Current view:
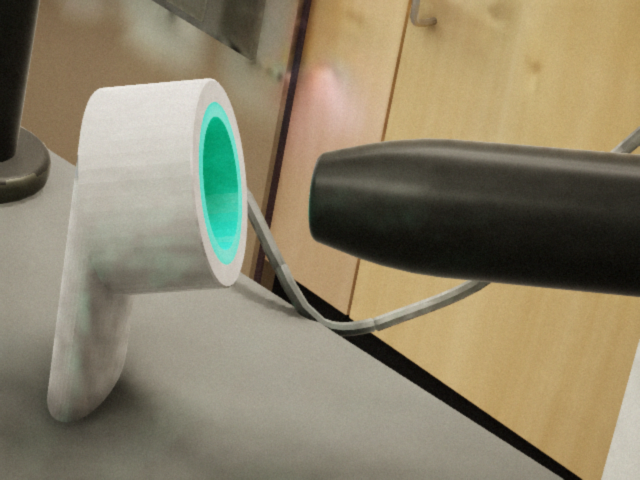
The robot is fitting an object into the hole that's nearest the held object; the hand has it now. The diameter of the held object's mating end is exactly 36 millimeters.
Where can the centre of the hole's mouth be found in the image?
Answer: (221, 183)
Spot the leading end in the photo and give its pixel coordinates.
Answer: (315, 196)
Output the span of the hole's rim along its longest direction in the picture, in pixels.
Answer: 134
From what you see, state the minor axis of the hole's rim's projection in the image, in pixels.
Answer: 34
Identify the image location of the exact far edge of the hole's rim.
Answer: (237, 182)
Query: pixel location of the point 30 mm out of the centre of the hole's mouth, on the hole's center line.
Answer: (324, 175)
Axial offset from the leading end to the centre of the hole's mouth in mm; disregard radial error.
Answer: 26.9 mm
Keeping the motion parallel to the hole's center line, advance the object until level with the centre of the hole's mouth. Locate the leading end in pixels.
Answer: (222, 203)
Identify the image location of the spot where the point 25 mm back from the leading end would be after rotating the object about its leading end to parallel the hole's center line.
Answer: (402, 189)
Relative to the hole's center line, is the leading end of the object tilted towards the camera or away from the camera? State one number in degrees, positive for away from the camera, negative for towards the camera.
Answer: -3
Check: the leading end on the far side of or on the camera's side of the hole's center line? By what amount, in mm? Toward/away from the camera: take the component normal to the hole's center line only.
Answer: 0.2 mm to the far side
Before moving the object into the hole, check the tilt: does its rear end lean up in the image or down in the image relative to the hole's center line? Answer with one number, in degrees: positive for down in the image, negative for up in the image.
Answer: +9
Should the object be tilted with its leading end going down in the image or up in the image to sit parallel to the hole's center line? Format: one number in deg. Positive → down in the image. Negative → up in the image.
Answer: +9
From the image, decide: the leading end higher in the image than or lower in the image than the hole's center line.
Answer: Lower
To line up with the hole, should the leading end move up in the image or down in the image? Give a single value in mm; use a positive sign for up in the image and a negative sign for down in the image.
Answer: +5.8
